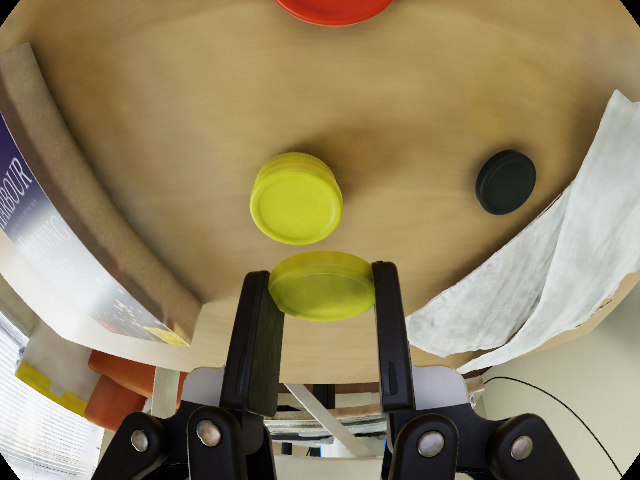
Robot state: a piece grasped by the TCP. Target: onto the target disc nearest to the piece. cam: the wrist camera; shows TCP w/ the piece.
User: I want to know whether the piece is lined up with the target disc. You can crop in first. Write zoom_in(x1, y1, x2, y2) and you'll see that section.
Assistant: zoom_in(190, 140, 410, 360)
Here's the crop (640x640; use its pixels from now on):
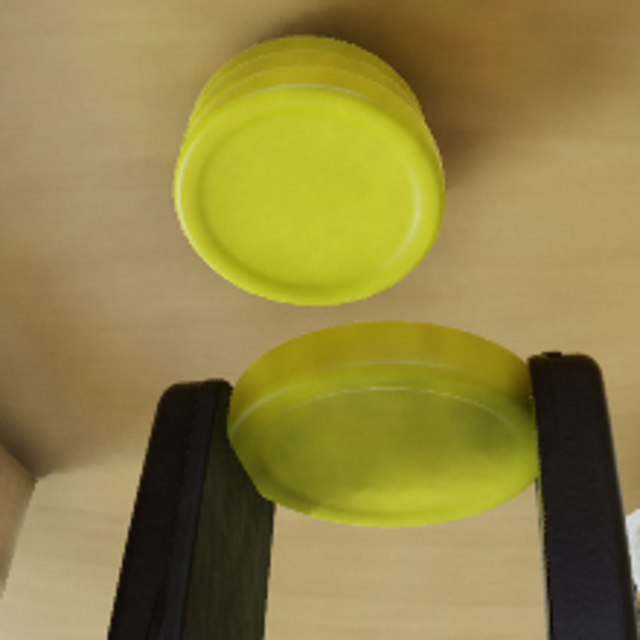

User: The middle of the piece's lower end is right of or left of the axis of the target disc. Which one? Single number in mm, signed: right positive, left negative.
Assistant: 9.8

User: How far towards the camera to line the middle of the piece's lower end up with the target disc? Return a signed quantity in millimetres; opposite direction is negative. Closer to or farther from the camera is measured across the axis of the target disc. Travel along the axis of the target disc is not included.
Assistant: 7.7

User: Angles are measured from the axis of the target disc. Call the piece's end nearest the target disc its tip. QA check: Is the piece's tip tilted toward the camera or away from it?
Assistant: The tip is tilted 7° toward the camera.

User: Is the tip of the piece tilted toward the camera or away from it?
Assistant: toward

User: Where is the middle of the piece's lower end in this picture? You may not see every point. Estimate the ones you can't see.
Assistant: (389, 415)

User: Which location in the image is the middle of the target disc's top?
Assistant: (307, 209)

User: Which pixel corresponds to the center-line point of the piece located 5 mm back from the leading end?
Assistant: (389, 459)

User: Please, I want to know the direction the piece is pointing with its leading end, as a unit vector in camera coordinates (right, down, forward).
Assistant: [0.01, -0.75, 0.66]

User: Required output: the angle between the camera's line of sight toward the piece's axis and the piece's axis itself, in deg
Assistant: 58

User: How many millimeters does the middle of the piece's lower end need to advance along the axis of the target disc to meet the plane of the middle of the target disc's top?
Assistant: 23.3 mm

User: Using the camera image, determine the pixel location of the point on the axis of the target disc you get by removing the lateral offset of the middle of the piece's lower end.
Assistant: (290, 358)

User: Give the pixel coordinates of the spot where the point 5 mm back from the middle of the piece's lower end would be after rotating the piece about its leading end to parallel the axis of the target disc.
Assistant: (389, 455)

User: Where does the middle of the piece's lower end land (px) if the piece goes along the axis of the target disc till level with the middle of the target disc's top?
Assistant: (387, 264)
